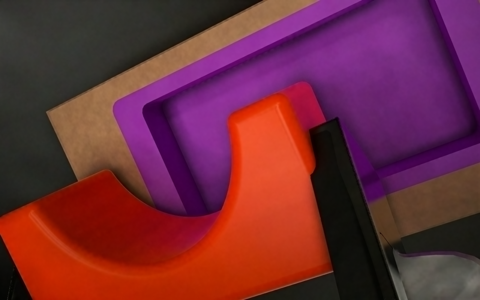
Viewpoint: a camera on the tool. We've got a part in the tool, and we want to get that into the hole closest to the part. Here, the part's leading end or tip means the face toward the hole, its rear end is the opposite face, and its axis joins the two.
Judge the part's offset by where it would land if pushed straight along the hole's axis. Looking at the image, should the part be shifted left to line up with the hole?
No
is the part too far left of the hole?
yes
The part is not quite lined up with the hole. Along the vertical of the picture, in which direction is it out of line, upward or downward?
Downward
